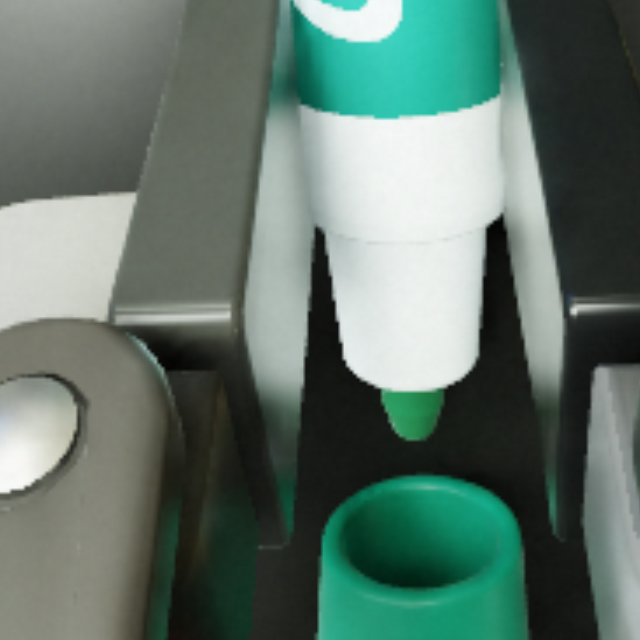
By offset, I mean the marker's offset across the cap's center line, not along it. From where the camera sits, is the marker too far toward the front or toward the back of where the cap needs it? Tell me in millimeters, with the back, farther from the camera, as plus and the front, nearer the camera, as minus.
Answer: +3.0 mm

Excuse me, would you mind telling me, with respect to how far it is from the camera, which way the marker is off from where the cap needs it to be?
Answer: Too far from the camera

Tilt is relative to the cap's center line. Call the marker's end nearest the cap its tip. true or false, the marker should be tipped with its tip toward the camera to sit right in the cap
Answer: true
